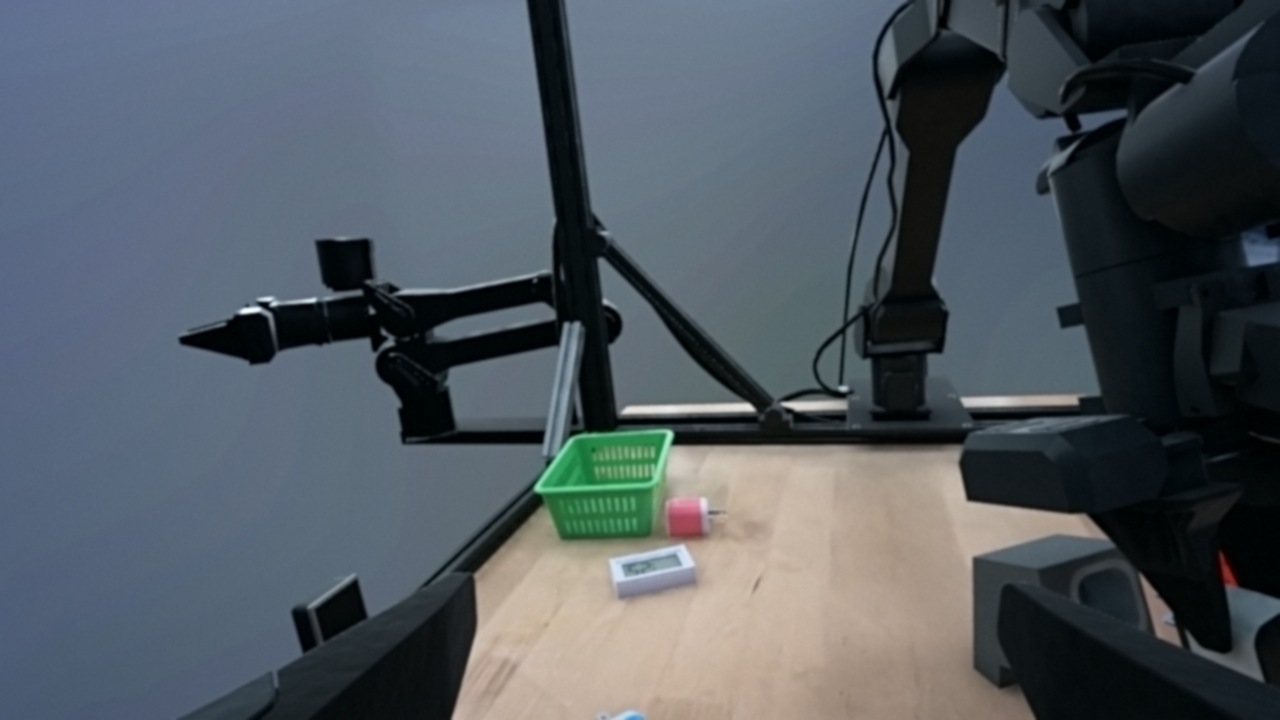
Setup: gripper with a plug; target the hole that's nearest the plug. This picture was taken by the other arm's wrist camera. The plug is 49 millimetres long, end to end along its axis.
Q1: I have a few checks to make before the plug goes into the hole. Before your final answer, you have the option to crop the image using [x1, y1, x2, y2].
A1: [990, 420, 1280, 710]
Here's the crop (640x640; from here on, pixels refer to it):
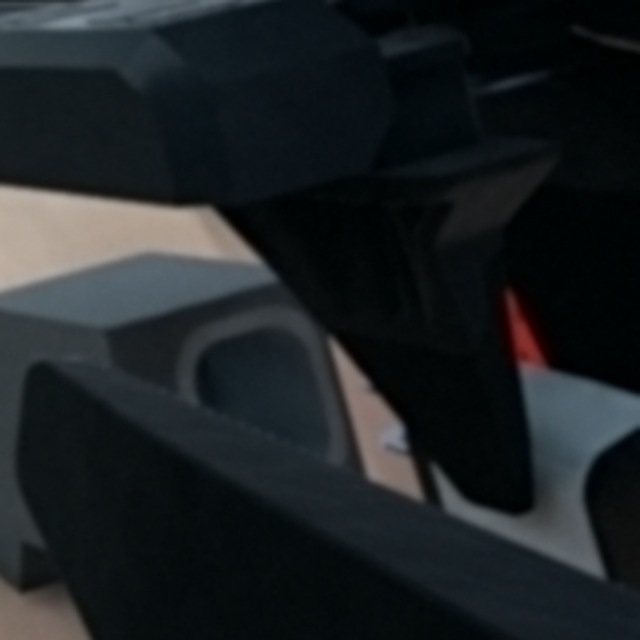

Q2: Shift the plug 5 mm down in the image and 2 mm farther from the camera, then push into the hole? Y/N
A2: No. Tilt the plug's tail end 9° up in the image and 4° closer to the camera, pivoting on its leading end. Then make that move, and slide it straight in.

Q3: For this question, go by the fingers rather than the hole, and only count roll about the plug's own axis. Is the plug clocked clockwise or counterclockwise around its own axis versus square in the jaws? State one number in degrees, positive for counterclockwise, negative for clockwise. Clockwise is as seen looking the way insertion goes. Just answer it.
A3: 13
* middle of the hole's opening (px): (262, 407)
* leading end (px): (377, 406)
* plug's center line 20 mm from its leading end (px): (481, 444)
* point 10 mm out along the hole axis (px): (303, 416)
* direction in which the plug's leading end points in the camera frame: [-0.23, 0.00, 0.97]
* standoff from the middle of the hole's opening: 28 mm
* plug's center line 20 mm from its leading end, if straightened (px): (477, 427)
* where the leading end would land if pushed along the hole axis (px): (255, 382)
